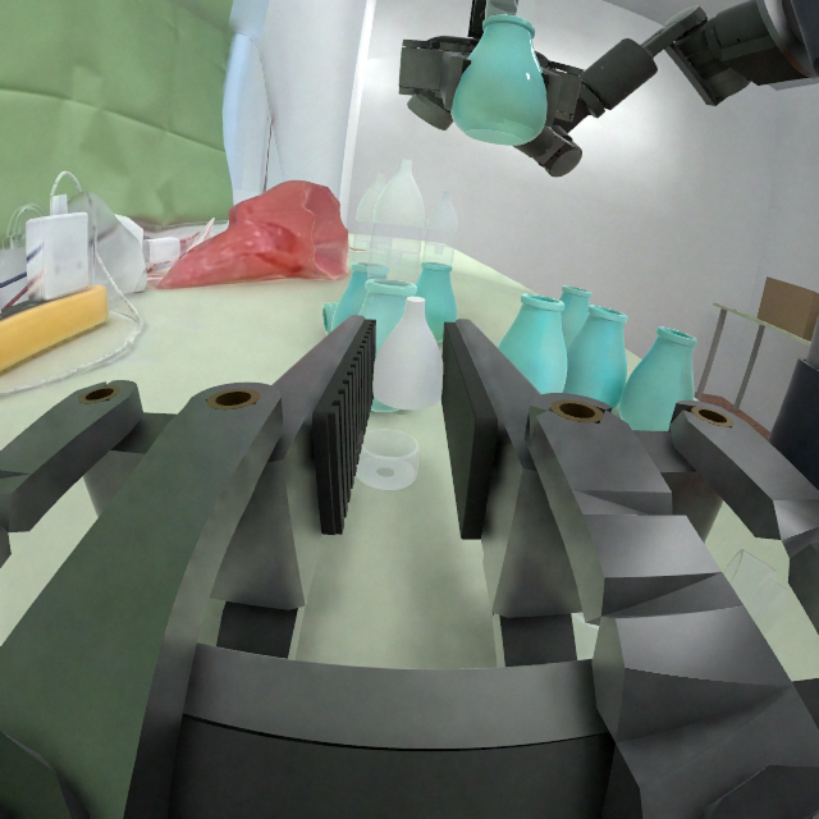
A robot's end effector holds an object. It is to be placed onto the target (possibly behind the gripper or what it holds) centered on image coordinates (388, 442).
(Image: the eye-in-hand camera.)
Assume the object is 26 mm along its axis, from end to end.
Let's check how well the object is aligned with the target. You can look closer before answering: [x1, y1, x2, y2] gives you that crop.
[270, 320, 570, 620]
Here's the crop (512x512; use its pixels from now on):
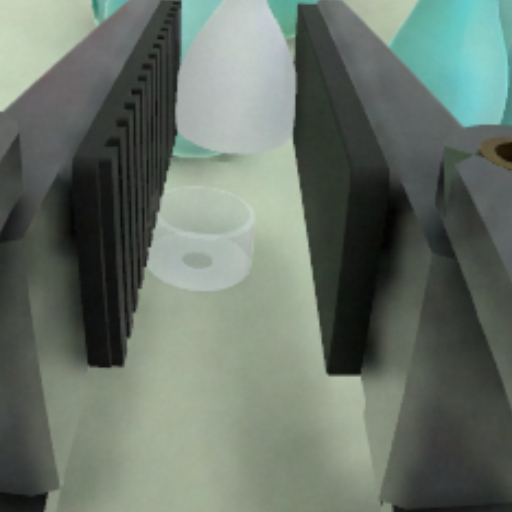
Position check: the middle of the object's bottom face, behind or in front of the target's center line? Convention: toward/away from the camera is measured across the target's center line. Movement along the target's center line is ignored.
in front
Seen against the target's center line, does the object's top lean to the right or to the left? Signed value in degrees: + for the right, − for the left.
-1.2
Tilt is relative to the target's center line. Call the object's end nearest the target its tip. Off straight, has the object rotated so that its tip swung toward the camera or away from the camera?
Away from the camera
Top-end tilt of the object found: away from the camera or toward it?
The top end is tilted 7.3° toward the camera.
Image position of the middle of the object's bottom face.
(234, 121)
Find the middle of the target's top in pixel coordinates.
(202, 209)
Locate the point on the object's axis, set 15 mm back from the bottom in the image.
(242, 34)
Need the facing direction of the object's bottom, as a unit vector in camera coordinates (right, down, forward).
[-0.09, 0.84, 0.53]
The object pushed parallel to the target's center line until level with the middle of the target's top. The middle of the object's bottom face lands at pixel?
(220, 233)
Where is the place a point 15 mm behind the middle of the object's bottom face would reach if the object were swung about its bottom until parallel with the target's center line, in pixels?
(245, 30)
